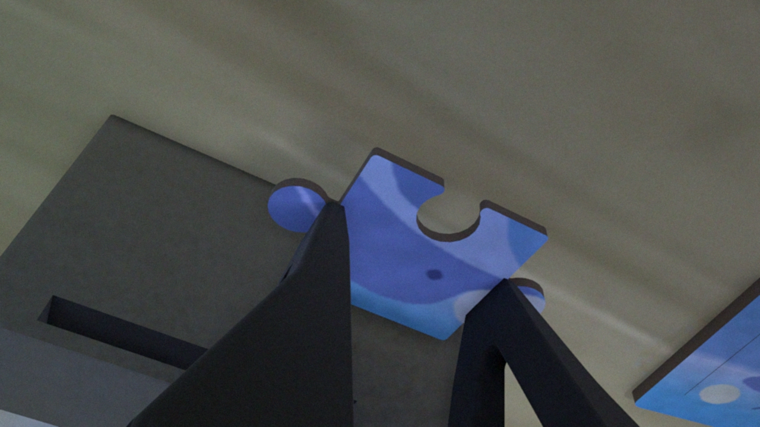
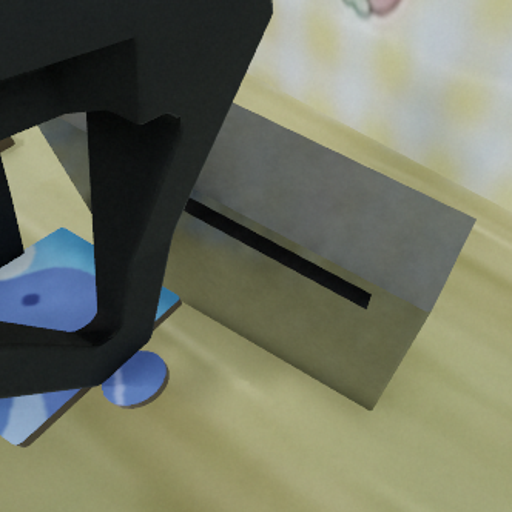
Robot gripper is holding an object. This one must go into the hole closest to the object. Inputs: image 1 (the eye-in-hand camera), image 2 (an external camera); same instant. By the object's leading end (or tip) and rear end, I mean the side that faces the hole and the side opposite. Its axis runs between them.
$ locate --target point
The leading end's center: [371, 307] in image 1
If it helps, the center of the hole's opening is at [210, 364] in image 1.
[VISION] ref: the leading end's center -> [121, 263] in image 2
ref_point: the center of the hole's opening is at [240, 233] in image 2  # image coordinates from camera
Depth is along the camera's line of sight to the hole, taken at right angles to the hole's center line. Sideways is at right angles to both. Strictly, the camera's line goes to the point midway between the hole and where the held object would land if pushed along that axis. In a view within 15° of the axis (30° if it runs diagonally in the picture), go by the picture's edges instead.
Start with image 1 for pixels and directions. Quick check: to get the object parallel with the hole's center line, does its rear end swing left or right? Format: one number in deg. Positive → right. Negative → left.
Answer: 0
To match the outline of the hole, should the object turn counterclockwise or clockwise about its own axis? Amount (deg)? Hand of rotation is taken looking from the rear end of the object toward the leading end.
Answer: 0°
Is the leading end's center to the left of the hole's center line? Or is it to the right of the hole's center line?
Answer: Right
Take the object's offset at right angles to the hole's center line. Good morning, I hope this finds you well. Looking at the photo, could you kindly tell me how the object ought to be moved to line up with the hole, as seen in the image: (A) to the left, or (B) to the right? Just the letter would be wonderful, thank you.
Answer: A
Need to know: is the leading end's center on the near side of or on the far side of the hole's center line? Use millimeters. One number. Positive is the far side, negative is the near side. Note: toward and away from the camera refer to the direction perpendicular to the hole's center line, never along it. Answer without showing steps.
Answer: 27.2
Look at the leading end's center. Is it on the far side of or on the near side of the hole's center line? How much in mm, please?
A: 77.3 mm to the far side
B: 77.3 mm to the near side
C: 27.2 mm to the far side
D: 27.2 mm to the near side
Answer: C
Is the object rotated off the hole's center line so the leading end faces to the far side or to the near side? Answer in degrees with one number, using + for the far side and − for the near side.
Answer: -1
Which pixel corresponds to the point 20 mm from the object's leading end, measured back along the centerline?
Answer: [414, 254]
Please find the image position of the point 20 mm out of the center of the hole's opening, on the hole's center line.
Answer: [240, 312]
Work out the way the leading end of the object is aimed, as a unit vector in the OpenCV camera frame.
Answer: [-0.47, 0.65, 0.60]
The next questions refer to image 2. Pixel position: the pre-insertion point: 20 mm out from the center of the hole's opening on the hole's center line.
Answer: [171, 293]
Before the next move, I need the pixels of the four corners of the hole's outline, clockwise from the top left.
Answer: [119, 159], [371, 294], [366, 309], [129, 181]
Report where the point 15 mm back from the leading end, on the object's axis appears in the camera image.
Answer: [66, 305]
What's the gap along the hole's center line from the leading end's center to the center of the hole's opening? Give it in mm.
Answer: 13.4 mm
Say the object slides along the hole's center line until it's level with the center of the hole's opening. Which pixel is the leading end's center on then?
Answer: [163, 233]
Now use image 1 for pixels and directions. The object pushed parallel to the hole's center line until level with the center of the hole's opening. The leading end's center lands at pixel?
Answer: [346, 337]
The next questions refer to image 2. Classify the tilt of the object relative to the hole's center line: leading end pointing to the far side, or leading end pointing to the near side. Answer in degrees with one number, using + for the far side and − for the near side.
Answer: -1
